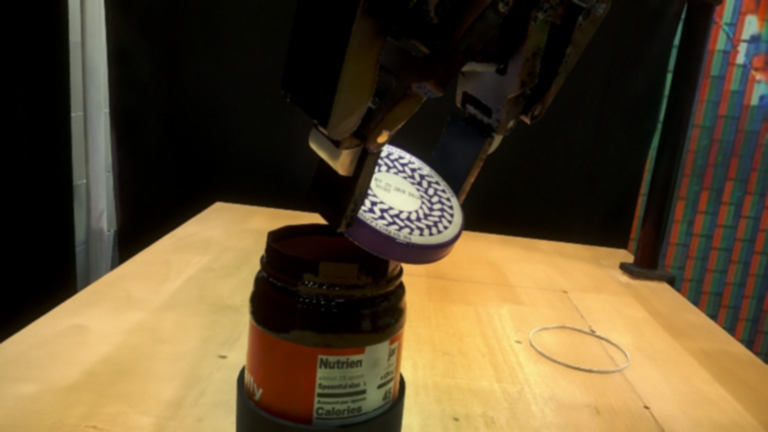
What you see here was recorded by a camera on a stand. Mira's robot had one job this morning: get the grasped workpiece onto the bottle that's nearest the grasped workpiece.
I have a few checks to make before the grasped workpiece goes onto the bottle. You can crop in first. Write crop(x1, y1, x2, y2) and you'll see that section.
crop(260, 20, 610, 370)
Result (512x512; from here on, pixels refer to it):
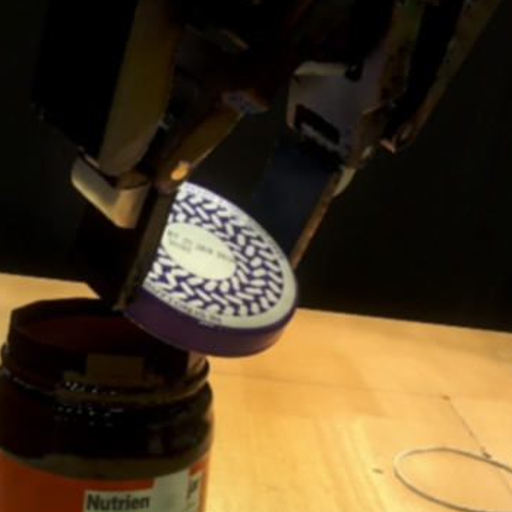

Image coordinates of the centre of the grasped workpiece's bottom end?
(186, 271)

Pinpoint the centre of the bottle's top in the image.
(109, 323)

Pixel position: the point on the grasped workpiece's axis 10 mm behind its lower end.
(201, 246)

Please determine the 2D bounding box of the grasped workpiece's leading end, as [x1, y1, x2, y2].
[79, 194, 285, 359]

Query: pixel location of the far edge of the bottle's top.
(115, 298)

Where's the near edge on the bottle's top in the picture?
(101, 355)

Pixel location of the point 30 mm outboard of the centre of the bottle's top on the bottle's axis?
(118, 226)

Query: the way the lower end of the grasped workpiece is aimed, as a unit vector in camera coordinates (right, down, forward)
[-0.43, 0.69, 0.58]

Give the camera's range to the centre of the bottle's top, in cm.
26.3 cm

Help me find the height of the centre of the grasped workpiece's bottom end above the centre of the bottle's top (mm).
19.5 mm

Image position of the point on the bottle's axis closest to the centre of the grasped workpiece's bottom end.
(114, 260)

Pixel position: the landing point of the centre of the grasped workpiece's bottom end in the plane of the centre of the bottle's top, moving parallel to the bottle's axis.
(178, 334)

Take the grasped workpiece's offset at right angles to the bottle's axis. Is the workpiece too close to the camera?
Yes.

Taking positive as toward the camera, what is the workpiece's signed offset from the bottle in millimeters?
+3.9 mm

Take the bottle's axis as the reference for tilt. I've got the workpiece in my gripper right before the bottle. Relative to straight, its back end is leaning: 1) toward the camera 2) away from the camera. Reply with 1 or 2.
1

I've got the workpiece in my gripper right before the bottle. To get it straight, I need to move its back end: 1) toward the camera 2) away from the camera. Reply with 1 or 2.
2

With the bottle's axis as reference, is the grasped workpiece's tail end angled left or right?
Right

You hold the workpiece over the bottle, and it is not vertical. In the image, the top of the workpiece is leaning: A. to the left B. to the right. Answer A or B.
B

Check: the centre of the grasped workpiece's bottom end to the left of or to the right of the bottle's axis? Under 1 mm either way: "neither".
Right

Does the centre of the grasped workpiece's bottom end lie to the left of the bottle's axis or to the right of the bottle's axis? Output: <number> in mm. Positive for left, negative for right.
-21.2
